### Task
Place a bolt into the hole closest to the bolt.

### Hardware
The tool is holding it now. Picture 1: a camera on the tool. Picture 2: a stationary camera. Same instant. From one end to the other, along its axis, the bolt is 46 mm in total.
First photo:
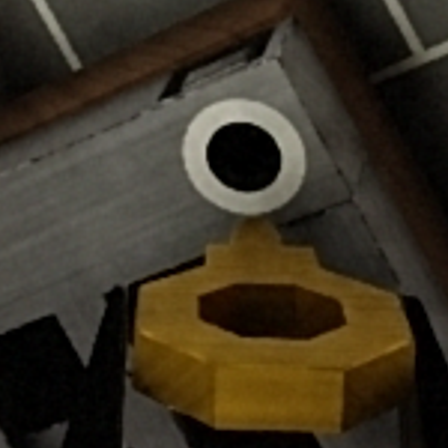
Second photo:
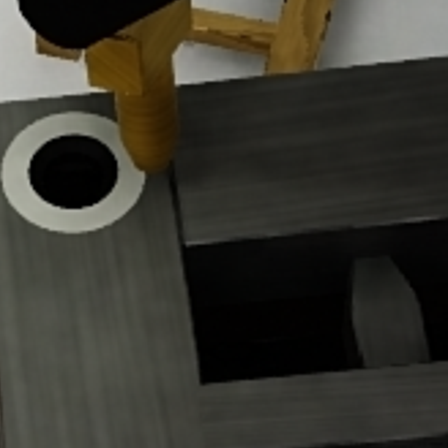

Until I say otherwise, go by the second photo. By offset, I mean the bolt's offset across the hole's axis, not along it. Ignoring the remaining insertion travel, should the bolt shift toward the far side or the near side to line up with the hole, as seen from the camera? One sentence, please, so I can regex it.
It should shift toward the far side.
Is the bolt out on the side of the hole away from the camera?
No
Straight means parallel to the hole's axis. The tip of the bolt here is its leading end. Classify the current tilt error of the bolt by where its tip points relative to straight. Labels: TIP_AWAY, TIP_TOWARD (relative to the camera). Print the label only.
TIP_TOWARD
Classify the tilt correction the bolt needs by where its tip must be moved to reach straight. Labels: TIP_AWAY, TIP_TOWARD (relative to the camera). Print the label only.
TIP_AWAY
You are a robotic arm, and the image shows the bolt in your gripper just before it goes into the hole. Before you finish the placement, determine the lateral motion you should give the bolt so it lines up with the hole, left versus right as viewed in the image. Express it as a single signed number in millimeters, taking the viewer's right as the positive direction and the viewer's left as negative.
-8.1 mm
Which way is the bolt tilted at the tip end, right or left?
Right
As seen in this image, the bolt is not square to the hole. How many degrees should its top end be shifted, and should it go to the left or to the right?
5.1 degrees, to the right
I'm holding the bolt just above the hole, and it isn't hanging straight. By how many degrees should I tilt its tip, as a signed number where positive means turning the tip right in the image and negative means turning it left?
-5.1°
